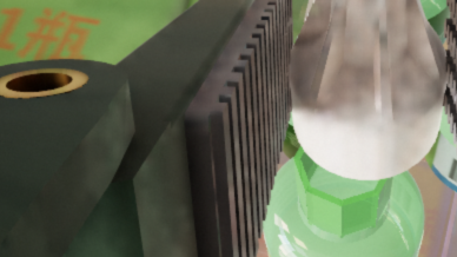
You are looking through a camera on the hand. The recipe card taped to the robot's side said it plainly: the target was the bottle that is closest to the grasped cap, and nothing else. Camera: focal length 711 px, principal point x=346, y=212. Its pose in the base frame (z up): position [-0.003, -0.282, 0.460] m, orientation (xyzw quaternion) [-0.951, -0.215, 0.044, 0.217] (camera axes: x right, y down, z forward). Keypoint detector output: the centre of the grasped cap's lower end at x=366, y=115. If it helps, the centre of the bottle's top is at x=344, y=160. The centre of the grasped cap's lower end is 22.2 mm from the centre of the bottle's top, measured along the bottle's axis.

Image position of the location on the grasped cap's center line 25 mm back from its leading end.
x=369, y=26
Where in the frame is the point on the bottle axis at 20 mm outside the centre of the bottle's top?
x=345, y=107
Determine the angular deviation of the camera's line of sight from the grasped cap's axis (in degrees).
32°
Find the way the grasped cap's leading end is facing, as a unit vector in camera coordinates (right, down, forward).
[0.01, 0.41, 0.91]
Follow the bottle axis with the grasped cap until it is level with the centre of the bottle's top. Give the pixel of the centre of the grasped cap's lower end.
x=362, y=173
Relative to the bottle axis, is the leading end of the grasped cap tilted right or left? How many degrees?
right, 1°
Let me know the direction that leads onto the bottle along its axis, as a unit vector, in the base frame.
[0.00, 0.00, -1.00]
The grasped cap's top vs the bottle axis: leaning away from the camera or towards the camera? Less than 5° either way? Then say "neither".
neither
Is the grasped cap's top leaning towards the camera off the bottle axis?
yes
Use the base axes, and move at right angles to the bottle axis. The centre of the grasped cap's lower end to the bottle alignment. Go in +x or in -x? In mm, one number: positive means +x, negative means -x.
-5
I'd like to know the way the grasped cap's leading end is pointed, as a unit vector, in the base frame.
[0.00, 0.03, -1.00]
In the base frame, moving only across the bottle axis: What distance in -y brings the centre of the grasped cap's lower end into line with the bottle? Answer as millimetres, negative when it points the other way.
-1
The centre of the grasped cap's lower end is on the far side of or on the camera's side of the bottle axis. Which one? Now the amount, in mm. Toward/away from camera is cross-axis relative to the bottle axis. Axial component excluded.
camera's side, 3 mm
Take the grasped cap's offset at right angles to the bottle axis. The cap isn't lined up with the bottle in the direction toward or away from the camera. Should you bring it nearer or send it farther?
Farther
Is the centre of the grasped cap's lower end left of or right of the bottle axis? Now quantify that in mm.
right, 4 mm
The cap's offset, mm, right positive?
4 mm
